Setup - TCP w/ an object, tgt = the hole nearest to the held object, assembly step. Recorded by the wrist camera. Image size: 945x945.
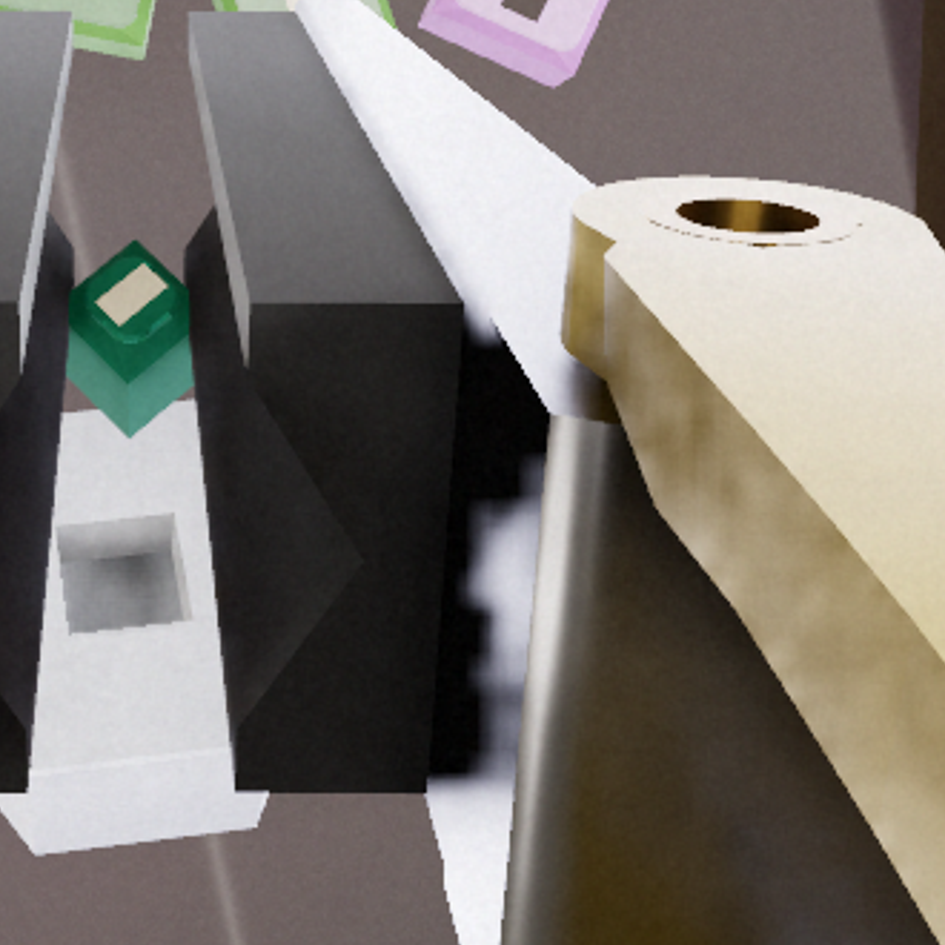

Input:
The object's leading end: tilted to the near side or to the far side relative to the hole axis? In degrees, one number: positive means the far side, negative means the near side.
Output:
+10
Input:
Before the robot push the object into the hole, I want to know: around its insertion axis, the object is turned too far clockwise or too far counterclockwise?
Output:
Too far counterclockwise
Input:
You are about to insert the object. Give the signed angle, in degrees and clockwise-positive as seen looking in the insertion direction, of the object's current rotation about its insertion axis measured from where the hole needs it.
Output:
-35°
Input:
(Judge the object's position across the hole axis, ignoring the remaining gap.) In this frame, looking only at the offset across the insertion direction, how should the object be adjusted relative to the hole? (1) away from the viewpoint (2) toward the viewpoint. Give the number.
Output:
1
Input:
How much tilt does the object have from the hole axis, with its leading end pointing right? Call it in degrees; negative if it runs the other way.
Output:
+1
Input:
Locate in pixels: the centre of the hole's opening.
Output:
[122, 572]
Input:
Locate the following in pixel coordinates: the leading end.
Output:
[132, 369]
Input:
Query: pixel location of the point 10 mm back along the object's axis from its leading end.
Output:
[131, 306]
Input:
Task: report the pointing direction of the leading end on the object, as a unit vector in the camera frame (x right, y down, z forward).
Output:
[0.01, 0.40, 0.92]
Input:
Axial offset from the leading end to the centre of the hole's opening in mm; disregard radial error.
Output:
34 mm
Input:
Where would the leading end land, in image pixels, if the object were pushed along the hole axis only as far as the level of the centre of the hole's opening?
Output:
[126, 589]
